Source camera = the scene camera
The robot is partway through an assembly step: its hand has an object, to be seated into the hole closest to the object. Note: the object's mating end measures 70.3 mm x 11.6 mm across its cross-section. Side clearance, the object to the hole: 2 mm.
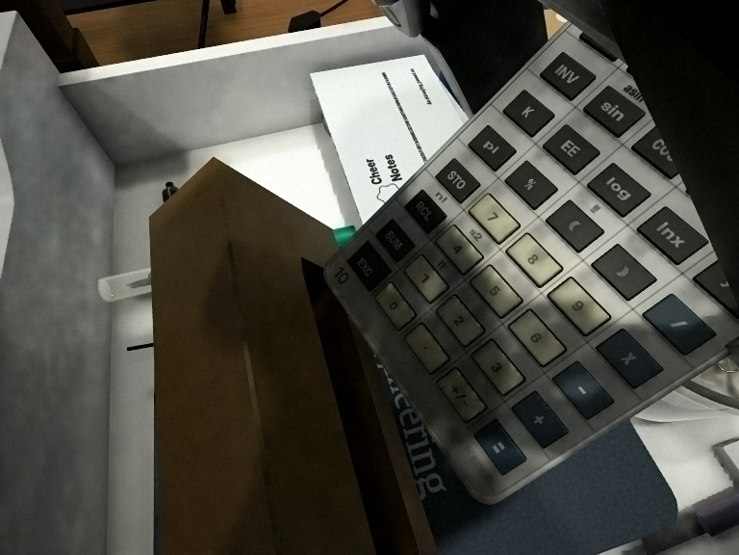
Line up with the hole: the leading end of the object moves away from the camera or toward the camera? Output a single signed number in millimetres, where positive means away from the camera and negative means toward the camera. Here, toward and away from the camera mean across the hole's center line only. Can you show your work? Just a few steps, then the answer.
Leading end at (397, 373), hole at (352, 388)
Gap along the axis ≈ 7.3 mm
Pushed straight in, it lands at (374, 385)
Its miss has a component of 21.9 px away from the camera
Scale that way ≈ 1.96 px/mm
Offset = 21.9 / 1.96 = 11.2 mm
Answer: -11.2

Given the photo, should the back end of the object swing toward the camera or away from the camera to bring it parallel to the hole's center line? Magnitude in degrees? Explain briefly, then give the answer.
If it were straight, the object would be seen about 65° from end-on
It's seen about 68° from end-on
Its back end leans 68 - 65 = 3° away from the camera, so its leading end points toward the camera
Answer: toward, 3 deg

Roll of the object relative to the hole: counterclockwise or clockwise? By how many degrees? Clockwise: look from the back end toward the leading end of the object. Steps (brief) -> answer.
Across its leading end, its midline runs from (329, 275) to (483, 498)
Matched to the hole, that would run from (343, 280) to (474, 507)
So it's rolled about 12° counterclockwise
Answer: counterclockwise, 12 deg

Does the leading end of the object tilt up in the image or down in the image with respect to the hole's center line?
down

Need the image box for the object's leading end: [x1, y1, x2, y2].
[318, 273, 488, 507]

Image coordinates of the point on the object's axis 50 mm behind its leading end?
(557, 241)

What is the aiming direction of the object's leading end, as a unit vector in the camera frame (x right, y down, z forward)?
[-0.70, 0.66, 0.28]

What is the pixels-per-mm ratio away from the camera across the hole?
2.2

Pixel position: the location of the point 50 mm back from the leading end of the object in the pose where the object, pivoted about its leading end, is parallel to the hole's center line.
(587, 277)
